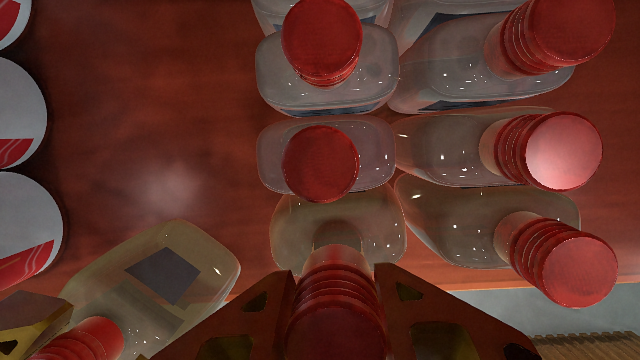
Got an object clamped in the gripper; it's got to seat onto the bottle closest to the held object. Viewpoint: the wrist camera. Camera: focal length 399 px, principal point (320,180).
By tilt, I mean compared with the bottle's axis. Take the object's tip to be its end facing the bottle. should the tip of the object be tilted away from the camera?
yes
